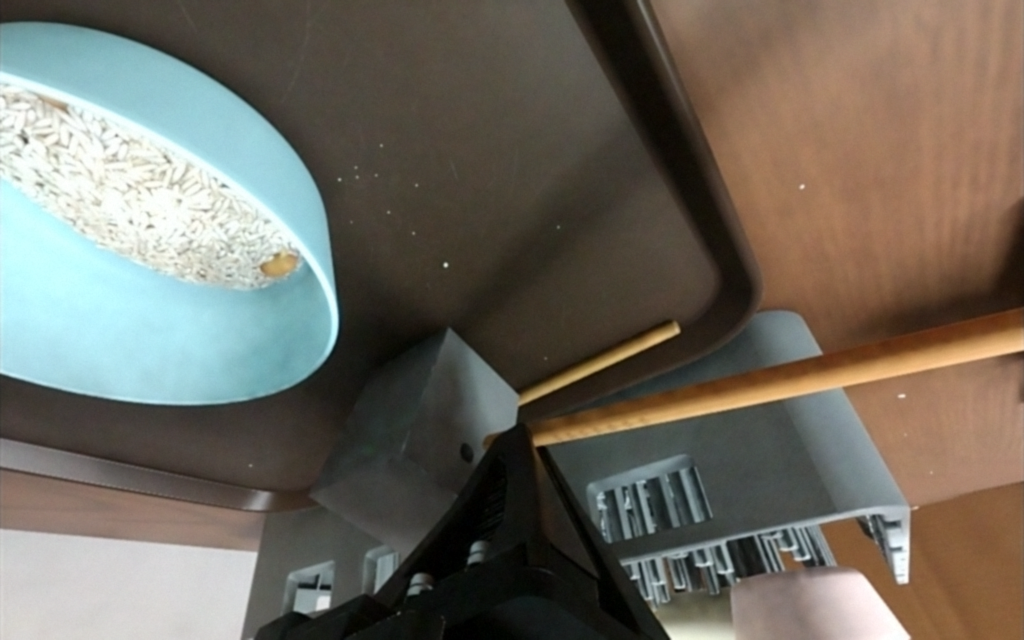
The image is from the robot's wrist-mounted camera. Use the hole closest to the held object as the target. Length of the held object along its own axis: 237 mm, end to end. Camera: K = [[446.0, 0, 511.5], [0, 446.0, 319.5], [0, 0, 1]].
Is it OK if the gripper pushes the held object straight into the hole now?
No. Tilt the held object's tail end 6 degrees toward the top of the picture and 15 degrees to the far side, pivoting on its leading end. Then guide it straight in.

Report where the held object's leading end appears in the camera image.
[488, 444]

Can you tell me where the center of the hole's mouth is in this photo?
[467, 453]

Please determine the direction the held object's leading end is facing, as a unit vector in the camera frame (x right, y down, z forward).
[-0.66, 0.32, 0.68]

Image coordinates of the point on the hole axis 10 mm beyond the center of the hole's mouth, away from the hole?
[484, 445]

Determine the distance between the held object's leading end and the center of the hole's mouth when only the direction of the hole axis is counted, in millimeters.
12.0

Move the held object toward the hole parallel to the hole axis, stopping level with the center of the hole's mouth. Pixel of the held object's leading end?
[466, 453]

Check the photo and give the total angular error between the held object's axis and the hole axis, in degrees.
16
